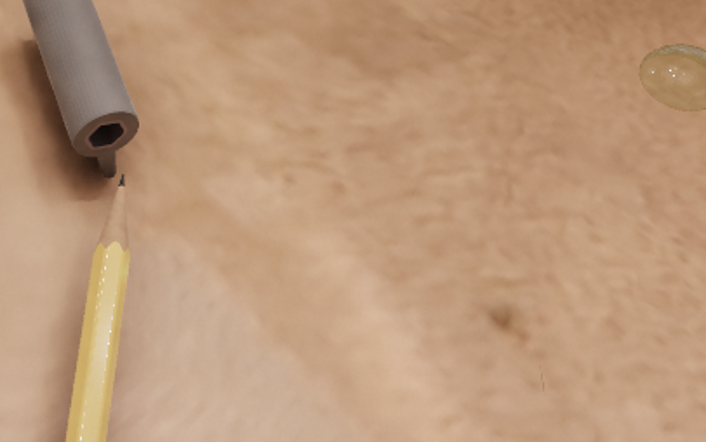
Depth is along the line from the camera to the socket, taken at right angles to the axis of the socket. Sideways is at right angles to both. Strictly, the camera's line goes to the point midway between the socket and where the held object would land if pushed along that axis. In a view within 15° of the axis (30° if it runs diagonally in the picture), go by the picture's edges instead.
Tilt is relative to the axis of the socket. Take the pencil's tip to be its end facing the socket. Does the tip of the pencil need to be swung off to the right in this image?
No.
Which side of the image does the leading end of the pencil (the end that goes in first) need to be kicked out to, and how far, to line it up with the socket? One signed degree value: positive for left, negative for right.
22°
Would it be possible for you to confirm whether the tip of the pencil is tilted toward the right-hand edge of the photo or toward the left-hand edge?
It is tilted toward the right-hand edge.
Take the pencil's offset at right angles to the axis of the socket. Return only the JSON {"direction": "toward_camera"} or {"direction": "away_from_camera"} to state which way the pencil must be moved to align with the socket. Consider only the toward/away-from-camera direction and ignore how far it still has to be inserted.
{"direction": "away_from_camera"}
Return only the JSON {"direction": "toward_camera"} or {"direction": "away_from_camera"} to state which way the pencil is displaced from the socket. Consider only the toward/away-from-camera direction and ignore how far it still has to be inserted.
{"direction": "toward_camera"}
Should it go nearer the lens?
No
